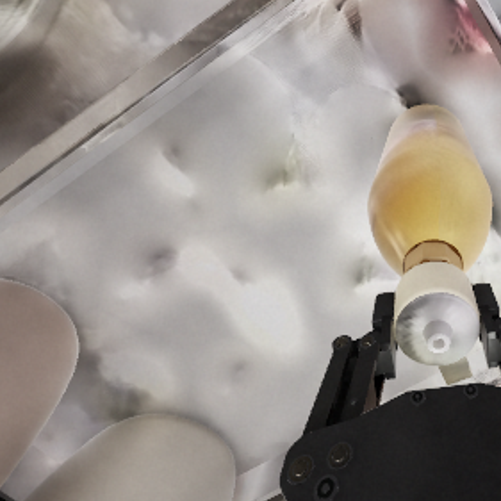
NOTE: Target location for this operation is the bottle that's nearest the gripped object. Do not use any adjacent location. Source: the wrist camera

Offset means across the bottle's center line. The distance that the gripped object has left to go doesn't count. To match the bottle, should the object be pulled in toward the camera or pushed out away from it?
Pushed out
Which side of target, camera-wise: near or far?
Near.
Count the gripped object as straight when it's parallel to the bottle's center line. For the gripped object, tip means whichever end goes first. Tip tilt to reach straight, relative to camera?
5° toward the camera.
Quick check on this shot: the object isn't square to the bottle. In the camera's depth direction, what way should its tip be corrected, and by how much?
Toward the camera, 5°
